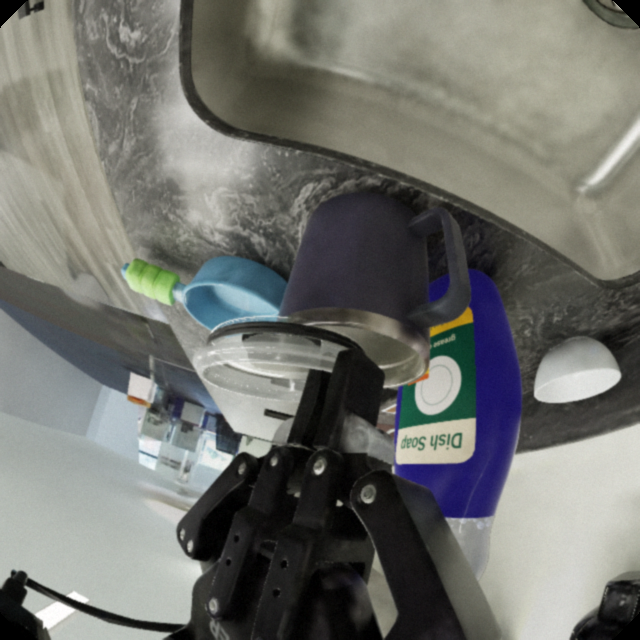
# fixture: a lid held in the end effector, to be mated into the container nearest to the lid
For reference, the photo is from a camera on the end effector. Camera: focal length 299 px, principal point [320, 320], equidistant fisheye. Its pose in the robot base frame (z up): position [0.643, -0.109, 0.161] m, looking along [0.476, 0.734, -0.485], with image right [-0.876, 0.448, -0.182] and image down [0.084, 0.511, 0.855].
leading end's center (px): [286, 349]
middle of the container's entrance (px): [348, 363]
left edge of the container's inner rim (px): [275, 348]
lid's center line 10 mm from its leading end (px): [284, 369]
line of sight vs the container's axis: 68°
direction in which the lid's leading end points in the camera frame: [0.05, -0.90, 0.43]
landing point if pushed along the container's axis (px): [288, 339]
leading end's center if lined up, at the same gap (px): [346, 373]
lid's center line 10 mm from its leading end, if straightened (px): [281, 368]
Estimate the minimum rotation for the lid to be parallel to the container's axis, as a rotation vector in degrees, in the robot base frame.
[7, 5, 0]
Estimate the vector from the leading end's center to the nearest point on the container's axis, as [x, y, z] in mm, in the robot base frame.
[-20.2, 31.6, 0.0]
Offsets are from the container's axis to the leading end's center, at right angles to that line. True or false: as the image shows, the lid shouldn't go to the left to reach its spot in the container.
True
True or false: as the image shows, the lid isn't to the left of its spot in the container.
False
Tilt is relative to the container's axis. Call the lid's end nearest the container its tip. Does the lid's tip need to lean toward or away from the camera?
It needs to lean away from the camera.
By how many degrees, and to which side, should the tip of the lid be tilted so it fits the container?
8° to the right
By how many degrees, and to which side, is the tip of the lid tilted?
8° to the left
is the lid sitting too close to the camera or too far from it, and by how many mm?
too close to the camera, 16 mm
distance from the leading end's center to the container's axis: 0.037 m
